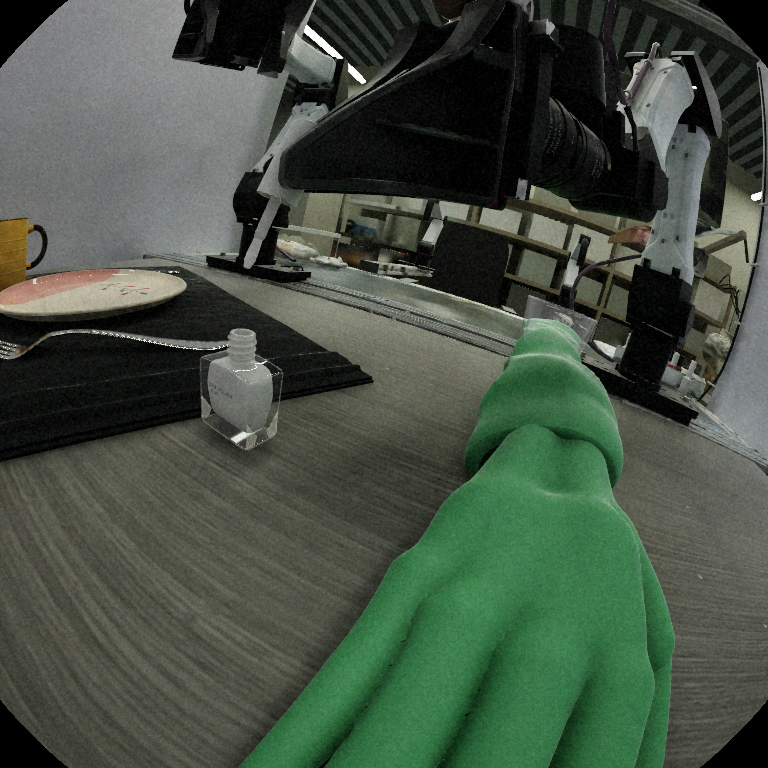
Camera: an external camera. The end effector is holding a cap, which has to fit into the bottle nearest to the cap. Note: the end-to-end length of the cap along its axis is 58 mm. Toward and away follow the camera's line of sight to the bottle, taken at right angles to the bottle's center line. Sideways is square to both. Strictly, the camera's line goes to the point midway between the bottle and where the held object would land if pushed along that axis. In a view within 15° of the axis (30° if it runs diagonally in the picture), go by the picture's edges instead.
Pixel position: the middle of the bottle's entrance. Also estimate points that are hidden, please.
[242, 332]
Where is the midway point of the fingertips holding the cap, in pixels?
[279, 141]
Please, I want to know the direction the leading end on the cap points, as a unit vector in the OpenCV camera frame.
[-0.42, 0.87, 0.25]
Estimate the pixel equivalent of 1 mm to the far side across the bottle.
0.8
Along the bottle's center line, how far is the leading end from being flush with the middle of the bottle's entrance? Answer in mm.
25.2 mm
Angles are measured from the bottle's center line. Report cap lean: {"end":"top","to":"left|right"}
{"end":"top","to":"right"}
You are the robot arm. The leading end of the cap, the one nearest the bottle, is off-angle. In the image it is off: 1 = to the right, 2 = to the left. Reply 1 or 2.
2
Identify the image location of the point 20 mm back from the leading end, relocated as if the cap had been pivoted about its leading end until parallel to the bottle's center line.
[255, 213]
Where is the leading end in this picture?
[246, 267]
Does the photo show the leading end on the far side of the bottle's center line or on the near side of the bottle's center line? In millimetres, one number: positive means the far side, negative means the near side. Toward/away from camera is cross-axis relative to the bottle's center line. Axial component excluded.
-2.0
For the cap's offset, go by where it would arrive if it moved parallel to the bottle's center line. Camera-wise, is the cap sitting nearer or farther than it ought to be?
nearer
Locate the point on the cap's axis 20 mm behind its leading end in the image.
[268, 217]
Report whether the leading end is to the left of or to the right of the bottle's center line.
Left
